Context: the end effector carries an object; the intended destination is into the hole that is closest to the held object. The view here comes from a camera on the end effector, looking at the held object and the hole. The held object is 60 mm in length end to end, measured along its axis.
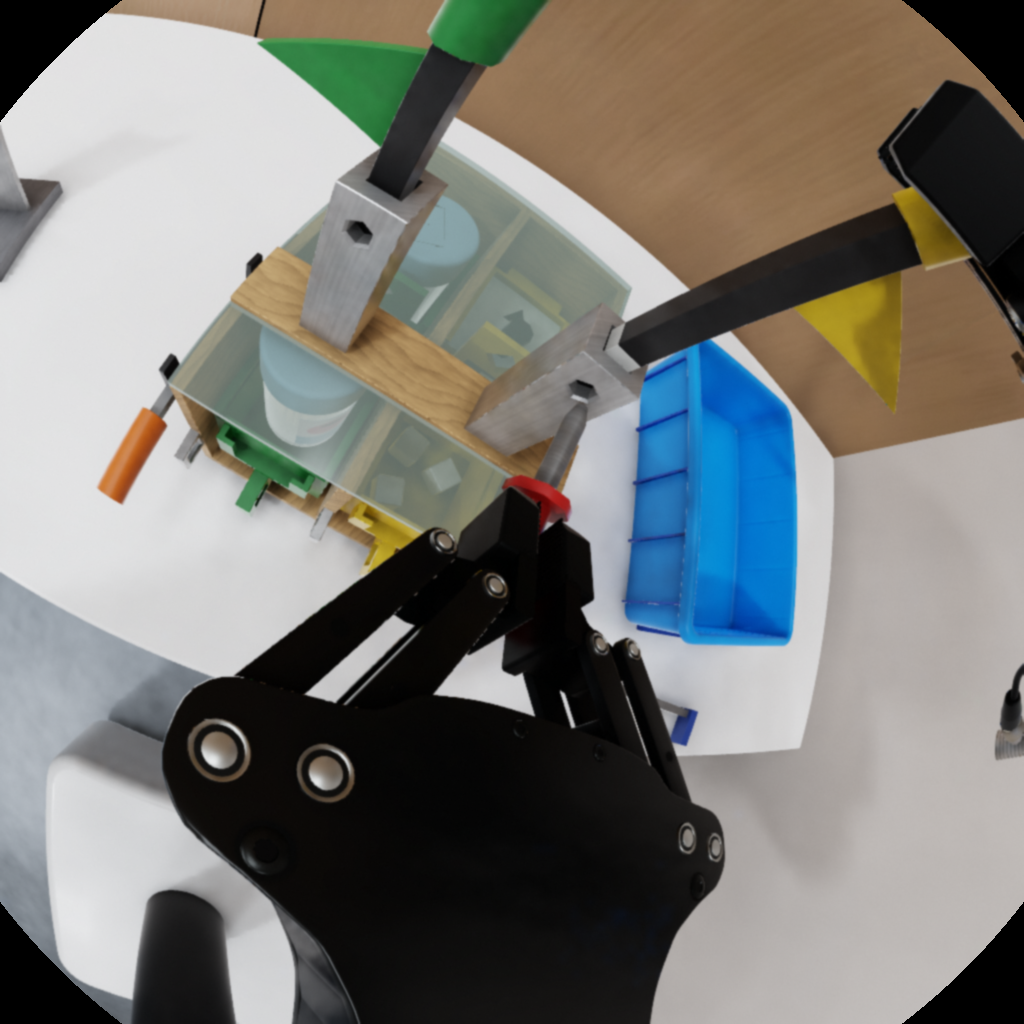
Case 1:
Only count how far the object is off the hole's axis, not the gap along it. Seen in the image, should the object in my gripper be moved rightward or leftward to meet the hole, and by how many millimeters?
Leftward, 1.4 mm
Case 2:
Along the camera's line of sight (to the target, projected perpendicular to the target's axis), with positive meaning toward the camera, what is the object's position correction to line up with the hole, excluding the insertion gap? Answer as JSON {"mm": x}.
{"mm": -0.8}
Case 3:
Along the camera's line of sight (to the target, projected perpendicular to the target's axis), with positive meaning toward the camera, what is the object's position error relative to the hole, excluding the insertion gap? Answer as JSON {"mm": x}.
{"mm": 0.8}
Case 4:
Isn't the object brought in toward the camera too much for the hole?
Yes
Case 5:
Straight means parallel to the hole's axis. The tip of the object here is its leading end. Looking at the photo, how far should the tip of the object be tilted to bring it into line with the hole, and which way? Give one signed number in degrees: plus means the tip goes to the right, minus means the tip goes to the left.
-4.1°
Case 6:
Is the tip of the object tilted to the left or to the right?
The tip is tilted to the right.
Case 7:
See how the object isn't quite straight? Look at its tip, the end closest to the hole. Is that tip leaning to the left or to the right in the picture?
Right
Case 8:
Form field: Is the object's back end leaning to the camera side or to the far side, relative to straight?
The back end leans 1.9° to the far side.
